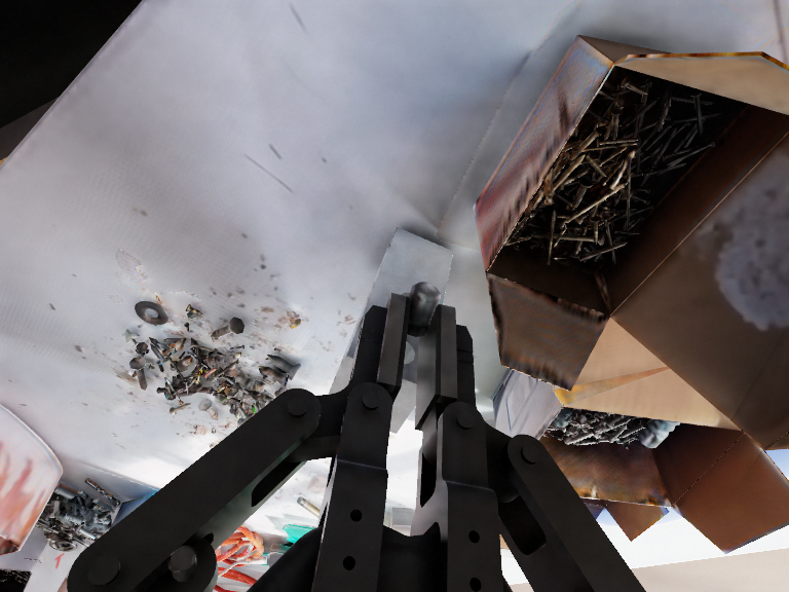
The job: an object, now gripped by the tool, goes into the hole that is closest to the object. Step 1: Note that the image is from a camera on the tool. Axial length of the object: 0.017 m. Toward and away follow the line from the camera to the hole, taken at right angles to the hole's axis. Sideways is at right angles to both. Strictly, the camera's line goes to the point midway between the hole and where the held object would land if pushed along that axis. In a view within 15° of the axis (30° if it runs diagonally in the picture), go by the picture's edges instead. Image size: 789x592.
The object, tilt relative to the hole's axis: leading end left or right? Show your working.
Leading end at (413, 326)
10 mm back along its center line: (421, 305)
If it were straight, that would be at (424, 307)
The difference has a component of 3.6 px left
At about 2.99 px/mm, that's 3.6 / 2.99 = 1.2 mm
Its rear end leans asin(1.2 / 10) = 7° that way, so its leading end points right
So: right
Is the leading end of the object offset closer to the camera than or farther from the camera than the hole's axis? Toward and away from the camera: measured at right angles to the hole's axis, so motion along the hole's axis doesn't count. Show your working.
Leading end at (413, 326), hole at (399, 350)
Gap along the axis ≈ 16.8 mm
Pushed straight in, it lands at (397, 355)
Its miss has a component of 5.4 px closer to the camera
Scale that way ≈ 1.93 px/mm
Offset = 5.4 / 1.93 = 2.8 mm
So: closer
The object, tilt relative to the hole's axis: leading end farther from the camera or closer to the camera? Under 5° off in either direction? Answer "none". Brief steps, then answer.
Leading end at (413, 326)
10 mm back along its center line: (421, 305)
If it were straight, that would be at (424, 307)
The difference has a component of 0.7 px farther from the camera
At about 1.9 px/mm, that's 0.7 / 1.9 = 0.4 mm
Its rear end leans asin(0.4 / 10) = 2° that way, so its leading end points closer to the camera
So: none
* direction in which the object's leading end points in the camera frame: [-0.24, 0.76, 0.60]
